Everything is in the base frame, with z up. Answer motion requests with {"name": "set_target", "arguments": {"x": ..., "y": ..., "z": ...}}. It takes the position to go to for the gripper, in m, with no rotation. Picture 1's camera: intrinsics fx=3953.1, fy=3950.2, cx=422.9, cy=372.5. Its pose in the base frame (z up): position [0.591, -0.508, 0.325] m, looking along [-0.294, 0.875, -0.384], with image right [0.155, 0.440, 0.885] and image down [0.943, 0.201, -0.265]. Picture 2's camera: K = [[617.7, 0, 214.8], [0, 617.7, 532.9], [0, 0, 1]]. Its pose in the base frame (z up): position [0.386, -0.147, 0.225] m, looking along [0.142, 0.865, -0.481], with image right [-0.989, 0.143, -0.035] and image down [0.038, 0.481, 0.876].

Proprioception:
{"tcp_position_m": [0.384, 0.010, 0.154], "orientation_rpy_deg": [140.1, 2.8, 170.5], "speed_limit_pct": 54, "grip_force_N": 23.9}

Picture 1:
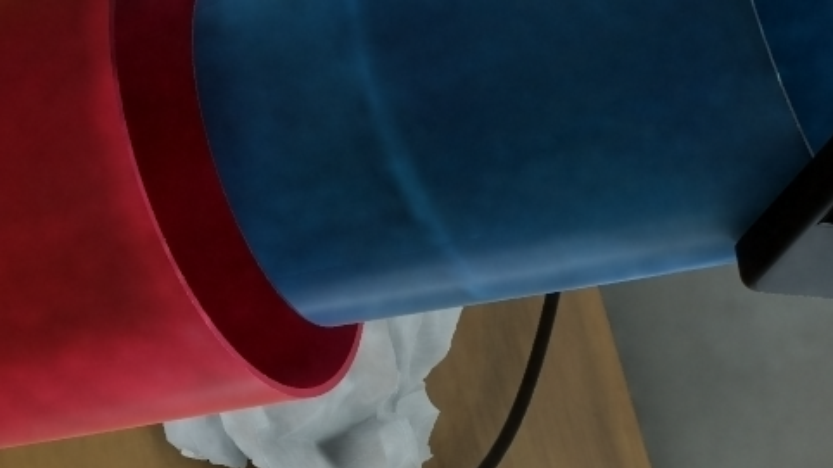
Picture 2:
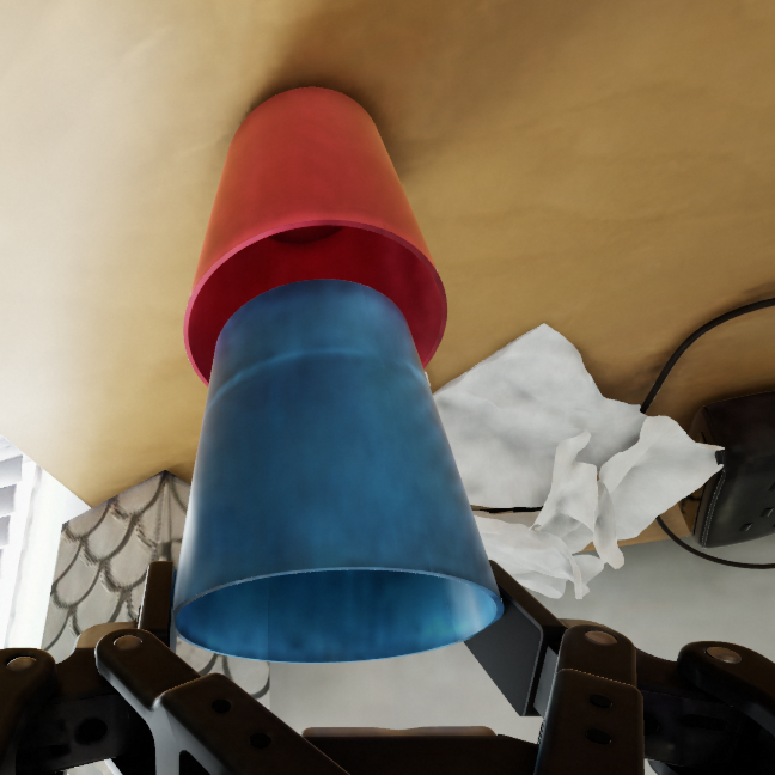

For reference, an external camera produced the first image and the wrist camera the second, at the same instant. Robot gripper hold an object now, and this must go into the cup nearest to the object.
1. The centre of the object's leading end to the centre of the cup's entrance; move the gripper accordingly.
{"name": "set_target", "arguments": {"x": 0.383, "y": 0.009, "z": 0.149}}
